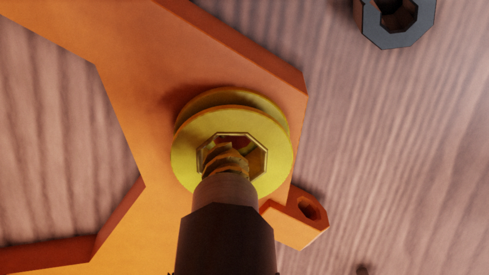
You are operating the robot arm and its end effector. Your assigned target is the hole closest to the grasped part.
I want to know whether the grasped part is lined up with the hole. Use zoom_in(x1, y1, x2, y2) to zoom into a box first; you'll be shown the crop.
zoom_in(130, 65, 340, 275)
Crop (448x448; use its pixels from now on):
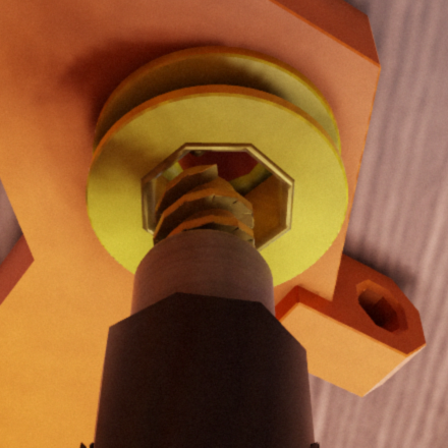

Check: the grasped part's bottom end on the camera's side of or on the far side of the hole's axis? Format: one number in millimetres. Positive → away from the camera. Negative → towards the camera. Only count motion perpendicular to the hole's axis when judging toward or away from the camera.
-2.0

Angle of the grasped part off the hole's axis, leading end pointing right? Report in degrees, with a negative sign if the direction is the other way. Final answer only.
0

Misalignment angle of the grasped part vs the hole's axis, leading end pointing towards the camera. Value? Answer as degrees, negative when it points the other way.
0
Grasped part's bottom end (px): [205, 197]
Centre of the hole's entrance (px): [216, 206]
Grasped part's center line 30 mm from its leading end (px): [201, 380]

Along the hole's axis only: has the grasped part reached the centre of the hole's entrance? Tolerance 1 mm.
Yes
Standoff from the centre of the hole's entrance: 0.7 mm
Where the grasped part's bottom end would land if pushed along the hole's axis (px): [205, 194]
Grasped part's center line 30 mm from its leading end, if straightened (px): [203, 379]
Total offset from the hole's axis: 2.5 mm
